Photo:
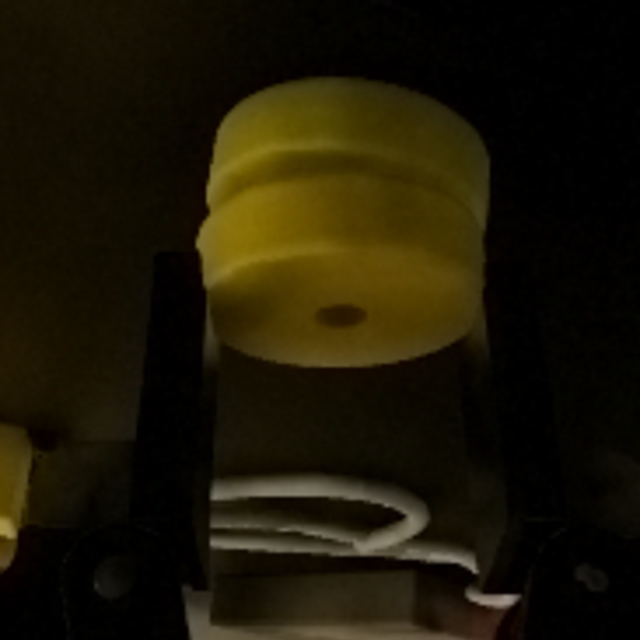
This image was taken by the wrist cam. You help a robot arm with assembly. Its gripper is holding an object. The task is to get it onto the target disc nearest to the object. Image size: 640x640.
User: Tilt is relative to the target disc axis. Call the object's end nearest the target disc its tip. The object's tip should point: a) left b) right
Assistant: b
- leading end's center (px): (339, 239)
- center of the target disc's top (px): (345, 223)
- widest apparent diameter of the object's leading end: 284 px
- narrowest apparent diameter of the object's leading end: 134 px
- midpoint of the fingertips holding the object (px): (339, 289)
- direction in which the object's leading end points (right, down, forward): [-0.02, -0.92, 0.40]
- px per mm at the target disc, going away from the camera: 3.6
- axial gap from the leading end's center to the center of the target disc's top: 2.4 mm
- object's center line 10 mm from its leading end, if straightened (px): (331, 310)
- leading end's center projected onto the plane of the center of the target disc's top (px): (341, 222)
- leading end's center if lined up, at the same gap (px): (343, 239)
